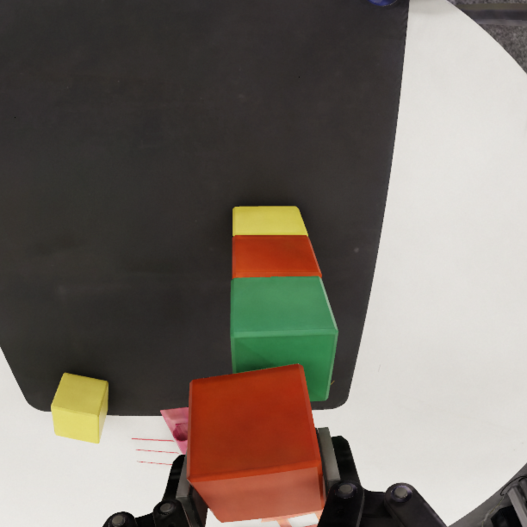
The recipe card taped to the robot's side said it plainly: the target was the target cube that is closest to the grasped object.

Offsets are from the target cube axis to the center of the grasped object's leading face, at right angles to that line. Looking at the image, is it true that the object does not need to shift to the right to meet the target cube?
No

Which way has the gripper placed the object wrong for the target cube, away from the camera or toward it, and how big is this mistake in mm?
Away from the camera, 5.6 mm.

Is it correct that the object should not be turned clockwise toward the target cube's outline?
No

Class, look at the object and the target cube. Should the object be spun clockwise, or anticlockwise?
clockwise

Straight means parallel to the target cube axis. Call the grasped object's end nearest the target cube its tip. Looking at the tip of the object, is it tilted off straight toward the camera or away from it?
Toward

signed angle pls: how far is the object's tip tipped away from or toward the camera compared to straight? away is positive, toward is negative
-5°
